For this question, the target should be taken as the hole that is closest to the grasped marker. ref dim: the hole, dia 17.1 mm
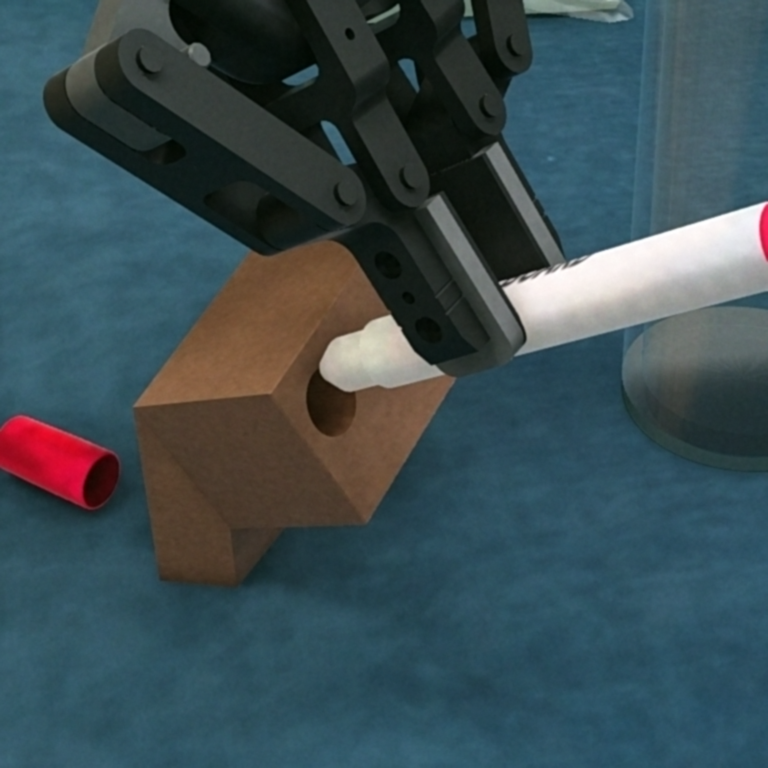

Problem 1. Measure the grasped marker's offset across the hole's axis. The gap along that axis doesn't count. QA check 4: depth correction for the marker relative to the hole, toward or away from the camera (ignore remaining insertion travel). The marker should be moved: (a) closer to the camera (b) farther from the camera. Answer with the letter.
b
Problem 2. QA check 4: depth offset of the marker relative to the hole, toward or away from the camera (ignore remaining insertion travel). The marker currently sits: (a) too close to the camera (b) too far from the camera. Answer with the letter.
a
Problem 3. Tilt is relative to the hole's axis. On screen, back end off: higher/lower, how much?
Higher, 7°
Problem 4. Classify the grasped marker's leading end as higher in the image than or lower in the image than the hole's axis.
higher
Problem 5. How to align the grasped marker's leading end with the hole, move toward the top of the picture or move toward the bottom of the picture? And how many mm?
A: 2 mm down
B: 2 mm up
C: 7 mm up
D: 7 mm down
D
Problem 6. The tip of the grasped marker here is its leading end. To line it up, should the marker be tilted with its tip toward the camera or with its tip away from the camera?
Tilt it 3° with its tip toward the camera.
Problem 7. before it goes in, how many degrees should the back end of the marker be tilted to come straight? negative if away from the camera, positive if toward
-3°
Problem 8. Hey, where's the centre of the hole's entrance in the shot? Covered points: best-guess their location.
[331, 400]
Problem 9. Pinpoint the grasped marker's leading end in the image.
[329, 368]
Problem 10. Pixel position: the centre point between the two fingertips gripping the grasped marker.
[496, 306]
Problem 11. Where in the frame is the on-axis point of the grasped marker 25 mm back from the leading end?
[403, 347]
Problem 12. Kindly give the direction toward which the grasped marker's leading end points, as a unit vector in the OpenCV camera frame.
[-0.69, 0.18, 0.70]
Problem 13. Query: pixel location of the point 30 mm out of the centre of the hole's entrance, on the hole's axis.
[427, 391]
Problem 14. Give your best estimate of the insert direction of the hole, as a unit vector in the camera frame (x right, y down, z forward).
[-0.74, 0.07, 0.67]
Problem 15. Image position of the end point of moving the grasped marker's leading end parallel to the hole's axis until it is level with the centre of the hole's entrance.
[325, 369]
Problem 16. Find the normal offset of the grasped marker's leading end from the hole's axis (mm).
8
